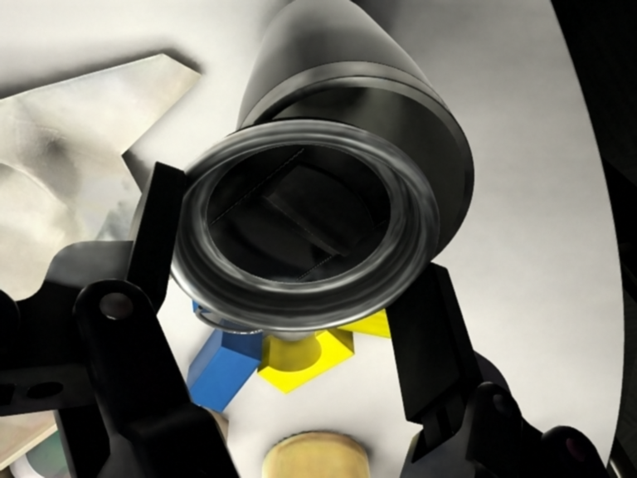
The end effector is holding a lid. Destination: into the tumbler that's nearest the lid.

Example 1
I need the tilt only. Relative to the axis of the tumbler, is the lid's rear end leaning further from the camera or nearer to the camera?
further
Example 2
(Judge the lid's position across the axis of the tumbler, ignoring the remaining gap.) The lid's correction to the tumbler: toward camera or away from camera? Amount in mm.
Away from camera, 1.9 mm.
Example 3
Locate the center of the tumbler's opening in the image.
[351, 198]
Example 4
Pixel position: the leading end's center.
[299, 218]
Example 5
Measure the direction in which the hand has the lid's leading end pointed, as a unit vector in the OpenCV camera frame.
[-0.07, -0.69, 0.72]
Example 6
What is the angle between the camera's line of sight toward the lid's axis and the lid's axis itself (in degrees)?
41
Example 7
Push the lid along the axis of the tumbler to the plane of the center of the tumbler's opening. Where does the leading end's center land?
[298, 200]
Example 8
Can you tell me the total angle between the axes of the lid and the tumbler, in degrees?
9
